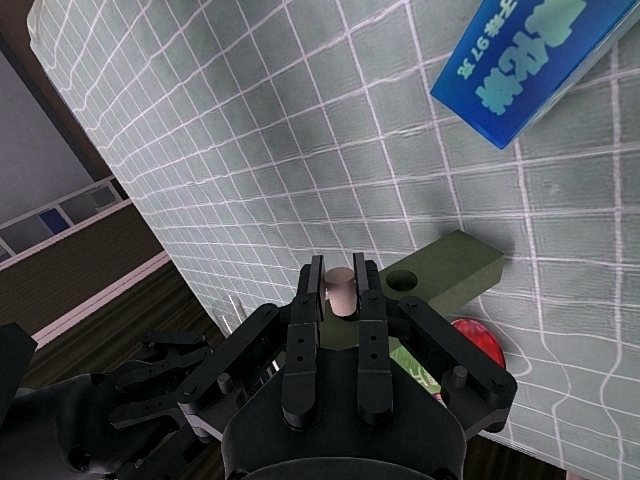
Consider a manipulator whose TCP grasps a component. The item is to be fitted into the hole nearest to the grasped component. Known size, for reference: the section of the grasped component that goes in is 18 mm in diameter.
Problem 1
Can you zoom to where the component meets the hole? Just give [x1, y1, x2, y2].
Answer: [290, 240, 390, 340]
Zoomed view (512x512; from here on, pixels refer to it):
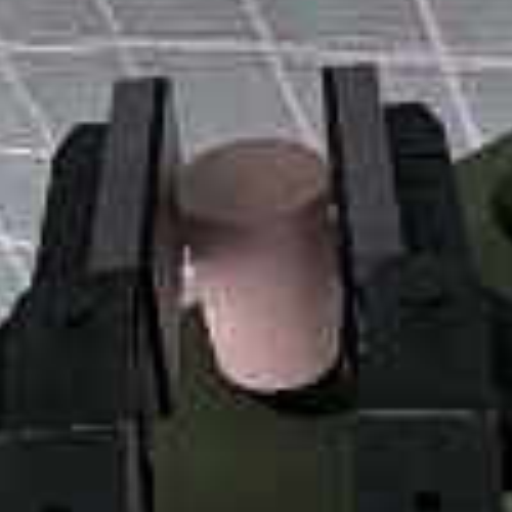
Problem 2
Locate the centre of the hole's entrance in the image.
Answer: (315, 350)
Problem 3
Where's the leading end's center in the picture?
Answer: (278, 352)
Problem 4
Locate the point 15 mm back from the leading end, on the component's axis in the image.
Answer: (263, 256)
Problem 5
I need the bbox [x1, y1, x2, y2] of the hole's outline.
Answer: [231, 288, 400, 418]
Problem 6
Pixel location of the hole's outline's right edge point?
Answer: (399, 338)
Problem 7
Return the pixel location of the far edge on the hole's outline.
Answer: (305, 289)
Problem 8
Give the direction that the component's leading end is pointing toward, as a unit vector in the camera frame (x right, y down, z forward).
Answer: [0.16, 0.89, 0.44]
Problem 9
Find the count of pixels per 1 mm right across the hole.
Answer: 7.6
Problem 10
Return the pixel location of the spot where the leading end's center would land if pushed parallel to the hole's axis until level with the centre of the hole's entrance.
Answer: (282, 373)
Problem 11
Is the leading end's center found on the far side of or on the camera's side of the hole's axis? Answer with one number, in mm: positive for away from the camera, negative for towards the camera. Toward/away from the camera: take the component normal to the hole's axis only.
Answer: -3.0
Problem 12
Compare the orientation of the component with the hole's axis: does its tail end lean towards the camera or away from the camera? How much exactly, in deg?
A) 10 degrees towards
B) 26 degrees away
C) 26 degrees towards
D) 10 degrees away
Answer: D
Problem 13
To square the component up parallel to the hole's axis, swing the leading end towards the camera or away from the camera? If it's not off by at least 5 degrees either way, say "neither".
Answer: away
